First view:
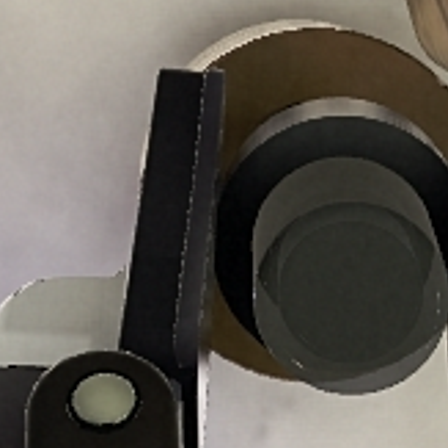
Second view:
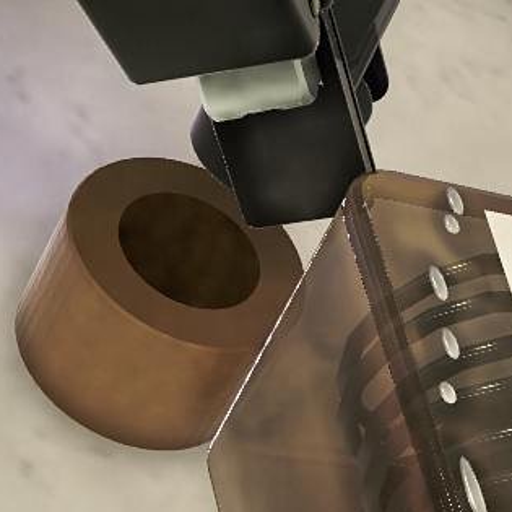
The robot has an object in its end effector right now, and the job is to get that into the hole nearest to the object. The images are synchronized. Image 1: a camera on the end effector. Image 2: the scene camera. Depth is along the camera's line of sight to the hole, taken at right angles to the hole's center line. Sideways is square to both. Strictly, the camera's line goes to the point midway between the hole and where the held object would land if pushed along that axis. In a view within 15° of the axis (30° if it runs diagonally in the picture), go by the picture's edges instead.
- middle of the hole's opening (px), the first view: (317, 207)
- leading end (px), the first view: (337, 213)
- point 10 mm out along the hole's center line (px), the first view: (326, 220)
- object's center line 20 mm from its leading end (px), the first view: (343, 252)
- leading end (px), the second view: (261, 158)
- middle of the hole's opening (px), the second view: (189, 250)
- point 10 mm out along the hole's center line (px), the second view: (211, 210)
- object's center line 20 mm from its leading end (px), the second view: (308, 64)
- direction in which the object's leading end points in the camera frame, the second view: [-0.35, 0.69, 0.63]
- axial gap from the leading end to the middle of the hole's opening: 24.1 mm
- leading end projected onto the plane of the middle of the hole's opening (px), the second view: (205, 254)
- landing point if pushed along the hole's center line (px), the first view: (314, 183)
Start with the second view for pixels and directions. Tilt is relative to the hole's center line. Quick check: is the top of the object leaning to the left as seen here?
Yes.
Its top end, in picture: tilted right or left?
left
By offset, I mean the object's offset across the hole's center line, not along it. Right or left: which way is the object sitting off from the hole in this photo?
right
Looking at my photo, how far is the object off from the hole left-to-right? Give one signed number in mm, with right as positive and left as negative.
+2.8 mm
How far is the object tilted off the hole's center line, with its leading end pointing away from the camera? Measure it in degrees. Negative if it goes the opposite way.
-5
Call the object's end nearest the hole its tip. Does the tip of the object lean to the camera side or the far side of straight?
It leans to the camera side, by 5°.
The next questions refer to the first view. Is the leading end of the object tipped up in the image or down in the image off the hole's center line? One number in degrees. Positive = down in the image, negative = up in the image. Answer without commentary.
-1
